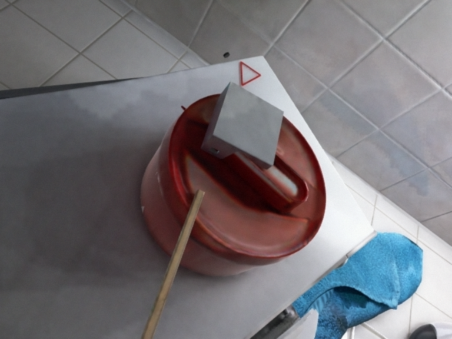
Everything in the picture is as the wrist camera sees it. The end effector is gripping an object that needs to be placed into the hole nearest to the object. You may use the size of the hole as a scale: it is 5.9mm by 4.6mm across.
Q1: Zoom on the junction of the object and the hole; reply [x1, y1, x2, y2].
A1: [150, 120, 270, 240]
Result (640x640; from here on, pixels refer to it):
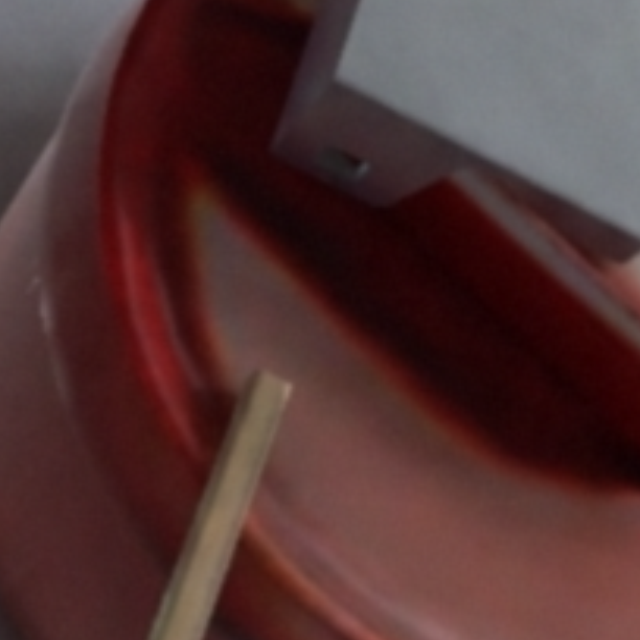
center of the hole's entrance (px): (340, 163)
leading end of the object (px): (269, 382)
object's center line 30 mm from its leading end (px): (186, 614)
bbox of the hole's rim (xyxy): [311, 145, 368, 182]
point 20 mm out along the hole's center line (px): (296, 300)
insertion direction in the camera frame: [0.23, -0.80, 0.55]
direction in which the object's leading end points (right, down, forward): [0.24, -0.74, 0.63]
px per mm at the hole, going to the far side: 4.9
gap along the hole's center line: 30.1 mm
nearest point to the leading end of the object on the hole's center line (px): (272, 374)
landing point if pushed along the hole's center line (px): (337, 171)
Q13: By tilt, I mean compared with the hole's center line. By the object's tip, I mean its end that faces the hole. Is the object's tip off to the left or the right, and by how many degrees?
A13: The right, 2°
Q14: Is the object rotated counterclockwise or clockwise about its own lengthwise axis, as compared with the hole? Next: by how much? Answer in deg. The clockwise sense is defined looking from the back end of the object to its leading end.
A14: Hard to tell from this view: somewhere between 16 degrees clockwise and 16 degrees counterclockwise. A closer look or another angle would help.
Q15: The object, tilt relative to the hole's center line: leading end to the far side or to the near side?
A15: far side
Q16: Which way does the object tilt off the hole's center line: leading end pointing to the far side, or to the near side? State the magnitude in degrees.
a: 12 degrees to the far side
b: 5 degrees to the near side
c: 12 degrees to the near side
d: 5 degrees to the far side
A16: d
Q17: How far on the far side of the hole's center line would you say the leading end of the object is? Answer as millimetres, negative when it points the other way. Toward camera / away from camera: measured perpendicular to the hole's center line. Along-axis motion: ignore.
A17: 1.8
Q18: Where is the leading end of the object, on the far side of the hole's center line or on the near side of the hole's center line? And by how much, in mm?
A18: far side, 1.8 mm
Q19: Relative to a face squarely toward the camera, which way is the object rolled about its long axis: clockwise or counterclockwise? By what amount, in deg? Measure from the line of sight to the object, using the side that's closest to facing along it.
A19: Unclear from this view: probably between 42 degrees clockwise and 9 degrees clockwise. I'd look again from closer, or from another side.
